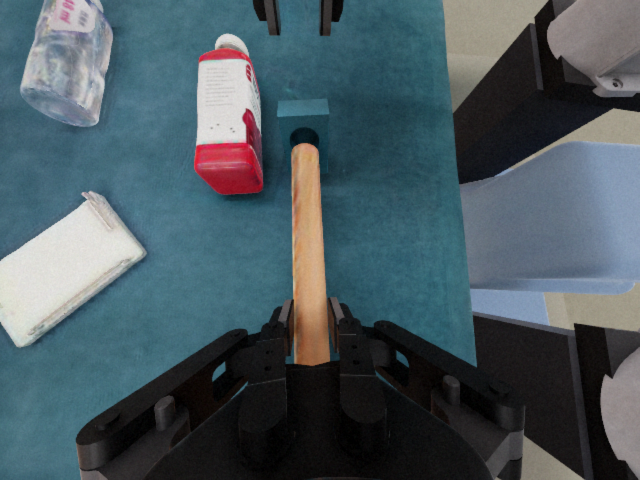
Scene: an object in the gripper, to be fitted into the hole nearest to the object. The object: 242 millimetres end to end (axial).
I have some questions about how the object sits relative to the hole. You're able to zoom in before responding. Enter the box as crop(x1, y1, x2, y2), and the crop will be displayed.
crop(240, 110, 400, 270)
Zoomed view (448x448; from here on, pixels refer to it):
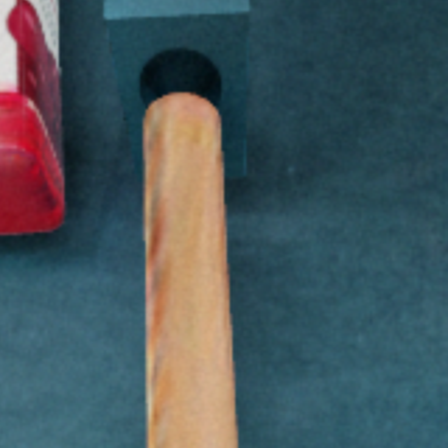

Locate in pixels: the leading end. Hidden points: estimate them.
(181, 118)

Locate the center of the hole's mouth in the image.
(180, 88)

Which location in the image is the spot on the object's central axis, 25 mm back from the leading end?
(184, 181)

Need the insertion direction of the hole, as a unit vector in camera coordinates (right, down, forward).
[-0.06, -0.89, 0.45]

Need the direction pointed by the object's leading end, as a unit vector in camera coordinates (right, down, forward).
[-0.05, -0.96, 0.27]

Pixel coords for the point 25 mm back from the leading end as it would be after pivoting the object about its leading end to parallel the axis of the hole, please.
(183, 171)

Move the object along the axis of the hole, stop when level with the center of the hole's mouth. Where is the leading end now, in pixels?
(181, 92)

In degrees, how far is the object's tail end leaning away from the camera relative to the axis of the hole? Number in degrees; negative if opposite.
12

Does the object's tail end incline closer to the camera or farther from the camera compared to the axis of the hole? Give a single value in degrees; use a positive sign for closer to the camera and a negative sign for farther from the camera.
-12

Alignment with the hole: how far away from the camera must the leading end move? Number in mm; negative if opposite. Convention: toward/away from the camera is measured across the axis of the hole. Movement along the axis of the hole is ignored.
-1.7

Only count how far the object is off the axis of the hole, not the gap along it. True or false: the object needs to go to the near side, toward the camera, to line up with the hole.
True
